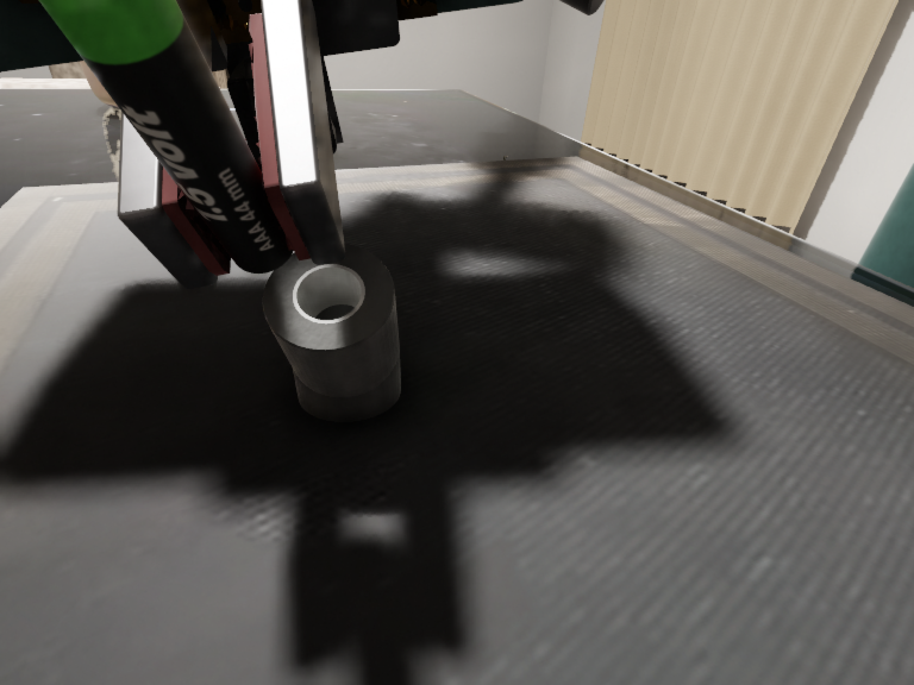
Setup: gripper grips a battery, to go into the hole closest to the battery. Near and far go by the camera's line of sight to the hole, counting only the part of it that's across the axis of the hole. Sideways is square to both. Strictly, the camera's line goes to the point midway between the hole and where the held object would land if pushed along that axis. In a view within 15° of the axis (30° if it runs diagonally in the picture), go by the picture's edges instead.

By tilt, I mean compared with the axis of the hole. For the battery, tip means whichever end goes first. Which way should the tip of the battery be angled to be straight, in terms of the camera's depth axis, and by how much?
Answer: Toward the camera, 3.5°
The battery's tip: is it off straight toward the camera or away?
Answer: Away, by 3.5°.
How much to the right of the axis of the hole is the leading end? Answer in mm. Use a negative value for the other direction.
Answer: -7.9
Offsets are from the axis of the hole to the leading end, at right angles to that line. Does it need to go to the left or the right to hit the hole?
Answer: right
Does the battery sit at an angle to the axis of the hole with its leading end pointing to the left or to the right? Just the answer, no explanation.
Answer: Right
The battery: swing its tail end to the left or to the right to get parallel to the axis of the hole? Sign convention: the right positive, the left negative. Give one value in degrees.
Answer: +4.5
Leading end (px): (264, 248)
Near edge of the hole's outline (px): (339, 318)
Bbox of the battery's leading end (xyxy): [233, 223, 295, 275]
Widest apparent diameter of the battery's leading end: 64 px
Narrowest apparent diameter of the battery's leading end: 50 px
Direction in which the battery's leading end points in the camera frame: [-0.02, 0.39, 0.92]
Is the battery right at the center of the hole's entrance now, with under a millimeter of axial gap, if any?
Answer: No
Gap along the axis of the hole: 14.3 mm
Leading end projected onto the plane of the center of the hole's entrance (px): (285, 296)
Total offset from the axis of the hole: 8.2 mm
